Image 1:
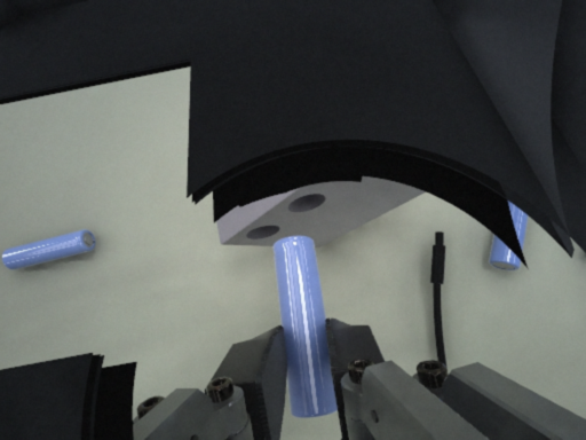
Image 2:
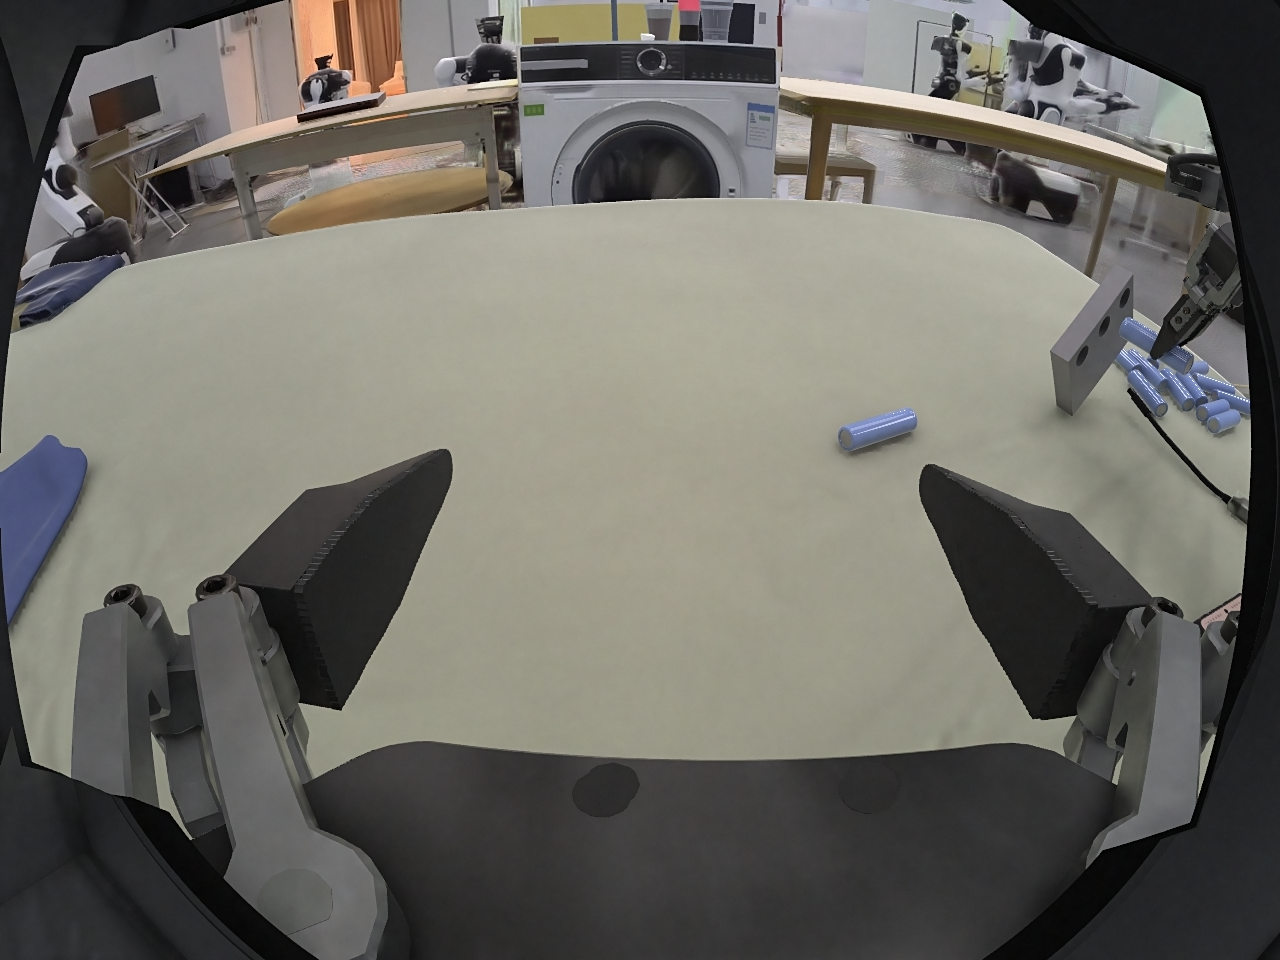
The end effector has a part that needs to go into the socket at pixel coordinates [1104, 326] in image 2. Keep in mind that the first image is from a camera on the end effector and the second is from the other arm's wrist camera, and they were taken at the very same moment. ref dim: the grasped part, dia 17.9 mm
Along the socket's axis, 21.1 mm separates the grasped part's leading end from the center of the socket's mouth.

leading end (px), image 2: [1124, 326]
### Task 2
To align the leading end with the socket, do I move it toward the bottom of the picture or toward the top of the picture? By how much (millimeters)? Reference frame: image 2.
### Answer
8.5 mm down
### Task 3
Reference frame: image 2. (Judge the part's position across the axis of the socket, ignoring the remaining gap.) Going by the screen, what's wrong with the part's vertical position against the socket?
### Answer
It's high
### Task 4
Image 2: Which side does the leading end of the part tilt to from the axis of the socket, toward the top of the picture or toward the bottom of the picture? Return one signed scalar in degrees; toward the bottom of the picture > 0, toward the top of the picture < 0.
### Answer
0
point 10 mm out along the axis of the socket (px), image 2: [1114, 332]
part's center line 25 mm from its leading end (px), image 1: [300, 299]
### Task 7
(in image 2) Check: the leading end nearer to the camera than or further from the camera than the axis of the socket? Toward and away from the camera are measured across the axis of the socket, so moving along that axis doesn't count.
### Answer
nearer
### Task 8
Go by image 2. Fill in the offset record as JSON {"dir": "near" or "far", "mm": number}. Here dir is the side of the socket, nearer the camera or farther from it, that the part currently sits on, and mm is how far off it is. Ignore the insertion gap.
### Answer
{"dir": "near", "mm": 14.3}
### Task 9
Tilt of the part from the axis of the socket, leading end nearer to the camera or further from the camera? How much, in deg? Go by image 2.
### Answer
7° further
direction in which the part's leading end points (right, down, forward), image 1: [-0.13, -0.91, 0.39]
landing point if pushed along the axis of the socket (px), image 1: [281, 199]
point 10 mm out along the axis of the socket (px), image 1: [312, 221]
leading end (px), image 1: [293, 242]
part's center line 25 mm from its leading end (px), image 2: [1149, 341]
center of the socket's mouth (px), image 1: [306, 203]
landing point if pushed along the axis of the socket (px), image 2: [1103, 314]
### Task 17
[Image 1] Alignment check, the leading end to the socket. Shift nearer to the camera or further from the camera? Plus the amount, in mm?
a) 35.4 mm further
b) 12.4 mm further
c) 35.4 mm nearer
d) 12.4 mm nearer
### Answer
b
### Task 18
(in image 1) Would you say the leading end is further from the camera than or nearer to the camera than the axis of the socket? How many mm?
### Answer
12.4 mm nearer
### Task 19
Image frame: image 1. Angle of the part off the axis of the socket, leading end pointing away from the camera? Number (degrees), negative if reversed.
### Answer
2
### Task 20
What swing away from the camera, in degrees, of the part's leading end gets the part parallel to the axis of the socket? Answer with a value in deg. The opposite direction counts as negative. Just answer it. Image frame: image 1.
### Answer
-2
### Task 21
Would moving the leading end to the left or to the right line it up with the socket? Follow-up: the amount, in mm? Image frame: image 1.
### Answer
11.1 mm right
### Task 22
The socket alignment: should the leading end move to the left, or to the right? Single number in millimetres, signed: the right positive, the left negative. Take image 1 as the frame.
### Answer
11.1
